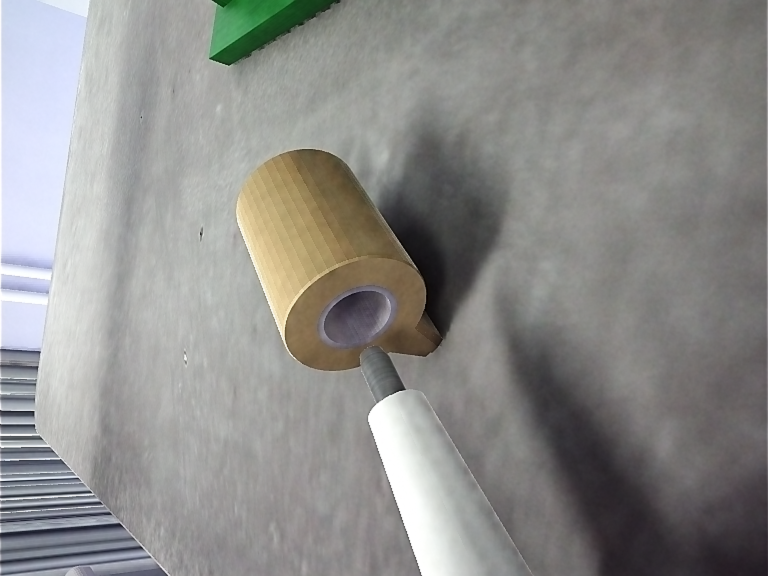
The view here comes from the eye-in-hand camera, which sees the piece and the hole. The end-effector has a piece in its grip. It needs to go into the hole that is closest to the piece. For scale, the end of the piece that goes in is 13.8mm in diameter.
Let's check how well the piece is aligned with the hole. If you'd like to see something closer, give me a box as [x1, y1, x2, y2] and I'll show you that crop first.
[170, 126, 620, 576]
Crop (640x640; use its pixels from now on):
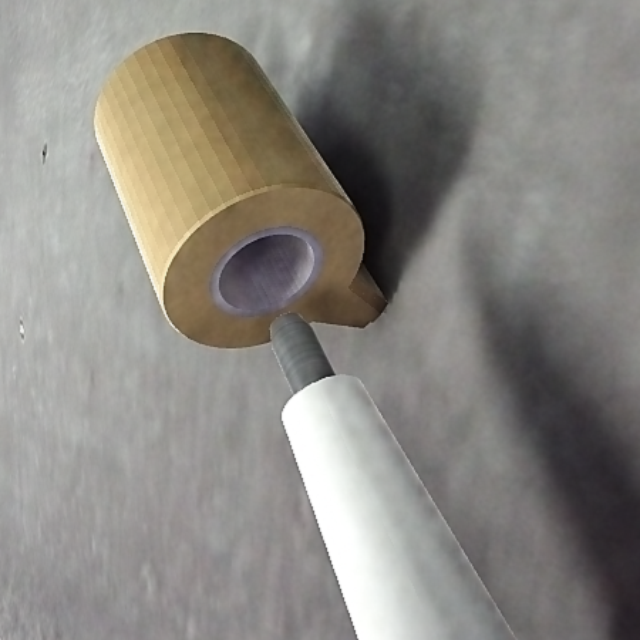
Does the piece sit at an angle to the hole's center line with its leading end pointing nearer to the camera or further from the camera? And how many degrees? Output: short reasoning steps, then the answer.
Leading end at [284, 321]
30 mm back along its center line: [378, 522]
If it were straight, that would be at [380, 509]
The difference has a component of 11.4 px further from the camera
At about 3.88 px/mm, that's 11.4 / 3.88 = 2.9 mm
Its rear end leans asin(2.9 / 30) = 6° that way, so its leading end points nearer to the camera
Final answer: nearer, 6°
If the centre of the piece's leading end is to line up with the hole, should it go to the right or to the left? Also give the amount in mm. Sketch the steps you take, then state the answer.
Leading end at [284, 321], hole at [267, 273]
Gap along the axis ≈ 9.6 mm
Pushed straight in, it lands at [260, 274]
Its miss has a component of 6.3 px to the left
Scale that way ≈ 7.03 px/mm
Offset = 6.3 / 7.03 = 0.9 mm
Final answer: right, 0.9 mm
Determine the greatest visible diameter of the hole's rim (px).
102 px
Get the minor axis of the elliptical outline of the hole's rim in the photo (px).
67 px
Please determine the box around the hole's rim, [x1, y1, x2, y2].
[218, 234, 314, 310]
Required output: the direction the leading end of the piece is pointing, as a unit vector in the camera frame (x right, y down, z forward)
[-0.37, -0.71, 0.60]
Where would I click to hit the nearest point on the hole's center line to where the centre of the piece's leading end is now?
[291, 320]
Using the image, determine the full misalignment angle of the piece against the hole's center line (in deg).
6°
